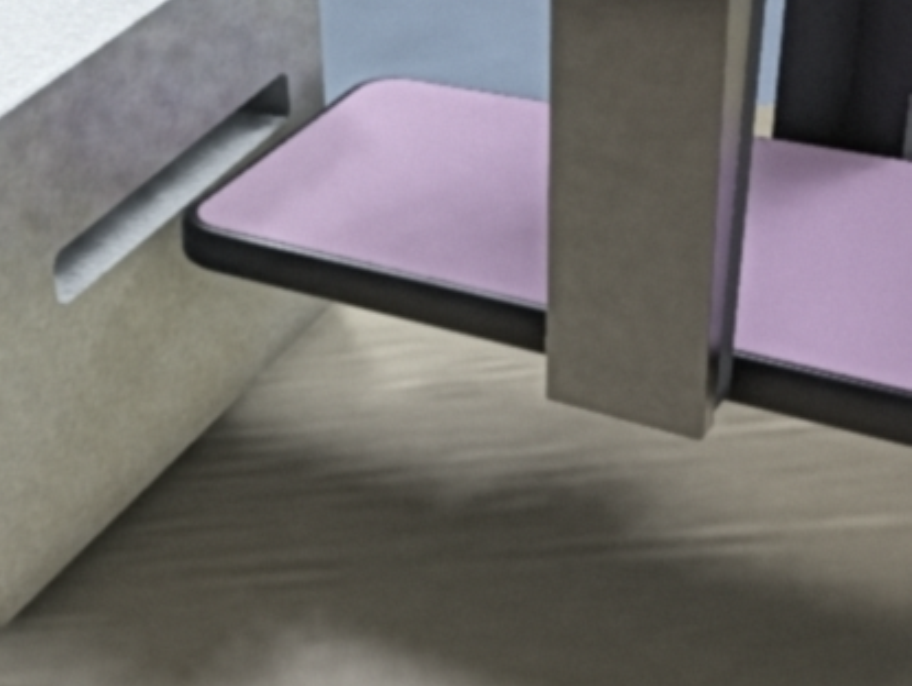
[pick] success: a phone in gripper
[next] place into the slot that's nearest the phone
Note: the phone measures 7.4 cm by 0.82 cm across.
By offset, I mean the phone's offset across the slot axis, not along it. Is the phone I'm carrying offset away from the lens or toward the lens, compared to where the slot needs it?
It's offset away from the lens.

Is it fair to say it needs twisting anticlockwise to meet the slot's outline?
Yes

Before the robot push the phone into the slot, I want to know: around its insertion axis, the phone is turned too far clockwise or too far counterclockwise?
Too far clockwise

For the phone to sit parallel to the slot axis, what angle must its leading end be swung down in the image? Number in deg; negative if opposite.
+1

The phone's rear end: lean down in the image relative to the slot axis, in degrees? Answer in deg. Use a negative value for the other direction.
+1
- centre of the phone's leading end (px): (272, 160)
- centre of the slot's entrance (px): (180, 181)
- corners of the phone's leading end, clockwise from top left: (172, 213), (359, 76), (360, 113), (174, 253)
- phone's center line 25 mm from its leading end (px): (400, 186)
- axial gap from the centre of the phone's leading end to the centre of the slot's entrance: 3 mm
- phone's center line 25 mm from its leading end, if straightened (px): (400, 184)
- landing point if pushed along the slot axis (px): (255, 157)
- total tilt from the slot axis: 1 deg
